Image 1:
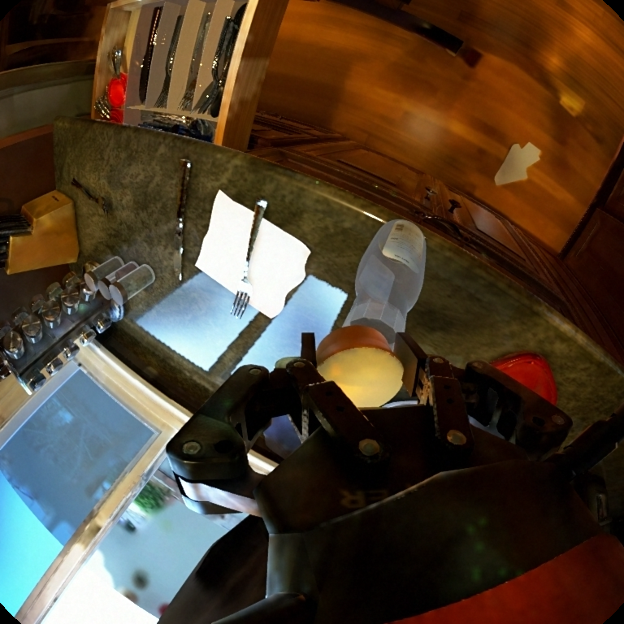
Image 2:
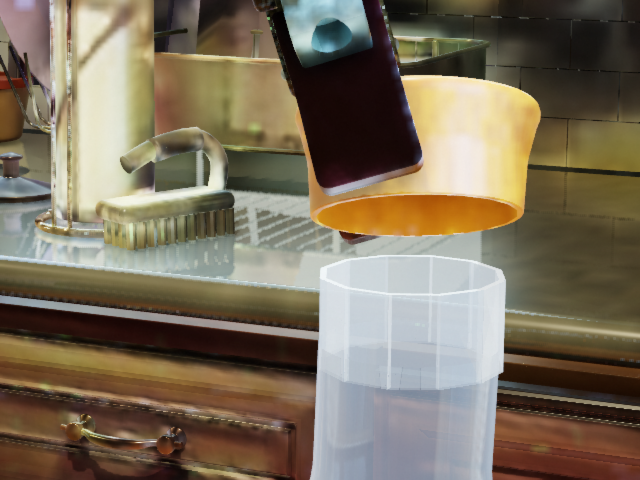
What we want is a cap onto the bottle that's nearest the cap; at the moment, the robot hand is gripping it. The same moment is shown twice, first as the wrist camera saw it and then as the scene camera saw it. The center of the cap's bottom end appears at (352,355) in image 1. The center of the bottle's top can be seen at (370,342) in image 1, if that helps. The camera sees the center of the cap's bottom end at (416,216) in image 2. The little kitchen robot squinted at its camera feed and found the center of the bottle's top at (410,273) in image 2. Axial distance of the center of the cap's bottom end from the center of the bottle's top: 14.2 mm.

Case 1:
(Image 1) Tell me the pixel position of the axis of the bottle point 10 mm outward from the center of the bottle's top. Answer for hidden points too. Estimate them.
(366,352)

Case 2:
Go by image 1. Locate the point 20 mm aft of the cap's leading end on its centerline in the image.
(357,379)

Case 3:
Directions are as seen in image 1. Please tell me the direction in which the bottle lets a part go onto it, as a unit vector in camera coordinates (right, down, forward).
[0.36, -0.54, 0.76]

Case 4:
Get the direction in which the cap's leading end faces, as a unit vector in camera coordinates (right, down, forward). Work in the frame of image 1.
[-0.02, -0.53, 0.85]

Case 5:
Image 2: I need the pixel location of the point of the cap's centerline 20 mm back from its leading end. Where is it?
(415,124)

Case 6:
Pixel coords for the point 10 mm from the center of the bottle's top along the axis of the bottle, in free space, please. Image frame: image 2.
(411,228)

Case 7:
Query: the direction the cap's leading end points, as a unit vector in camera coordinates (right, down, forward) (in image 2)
[0.01, 0.98, -0.19]

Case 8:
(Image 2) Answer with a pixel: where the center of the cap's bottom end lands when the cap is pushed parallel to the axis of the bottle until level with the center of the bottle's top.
(415,281)

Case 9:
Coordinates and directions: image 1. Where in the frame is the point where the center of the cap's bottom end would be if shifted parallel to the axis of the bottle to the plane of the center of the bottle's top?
(358,341)

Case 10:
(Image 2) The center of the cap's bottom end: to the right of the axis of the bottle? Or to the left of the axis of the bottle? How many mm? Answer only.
Right, 1.2 mm

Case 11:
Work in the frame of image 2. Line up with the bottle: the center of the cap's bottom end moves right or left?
Left

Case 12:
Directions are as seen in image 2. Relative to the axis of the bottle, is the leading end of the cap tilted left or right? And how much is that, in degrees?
Right, 2 degrees

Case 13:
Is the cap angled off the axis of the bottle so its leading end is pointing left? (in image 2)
No

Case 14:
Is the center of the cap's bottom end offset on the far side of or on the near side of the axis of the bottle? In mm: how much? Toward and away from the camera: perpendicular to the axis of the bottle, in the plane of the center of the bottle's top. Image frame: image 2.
Near side, 7.7 mm

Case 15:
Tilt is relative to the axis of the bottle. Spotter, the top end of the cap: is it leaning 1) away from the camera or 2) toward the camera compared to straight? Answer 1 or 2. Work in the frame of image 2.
1

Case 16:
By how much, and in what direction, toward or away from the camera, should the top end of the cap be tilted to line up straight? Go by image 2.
22° toward the camera
